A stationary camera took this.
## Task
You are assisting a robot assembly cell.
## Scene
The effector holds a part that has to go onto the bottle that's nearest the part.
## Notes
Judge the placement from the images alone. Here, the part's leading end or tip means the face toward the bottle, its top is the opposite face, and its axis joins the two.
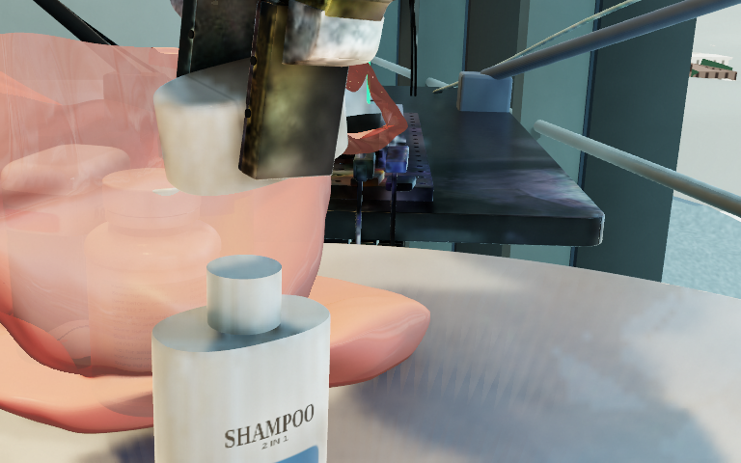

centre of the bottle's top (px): [244, 266]
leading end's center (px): [260, 158]
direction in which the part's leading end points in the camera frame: [0.04, 0.87, 0.49]
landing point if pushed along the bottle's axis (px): [259, 258]

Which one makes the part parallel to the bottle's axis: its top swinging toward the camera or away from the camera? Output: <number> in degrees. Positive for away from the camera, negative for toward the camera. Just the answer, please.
+11.9

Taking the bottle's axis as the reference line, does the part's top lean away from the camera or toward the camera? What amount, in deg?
toward, 11.9°

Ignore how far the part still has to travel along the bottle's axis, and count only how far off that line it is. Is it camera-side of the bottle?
No.

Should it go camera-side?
Yes.

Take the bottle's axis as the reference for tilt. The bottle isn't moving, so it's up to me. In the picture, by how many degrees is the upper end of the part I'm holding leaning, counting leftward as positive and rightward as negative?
6.6°
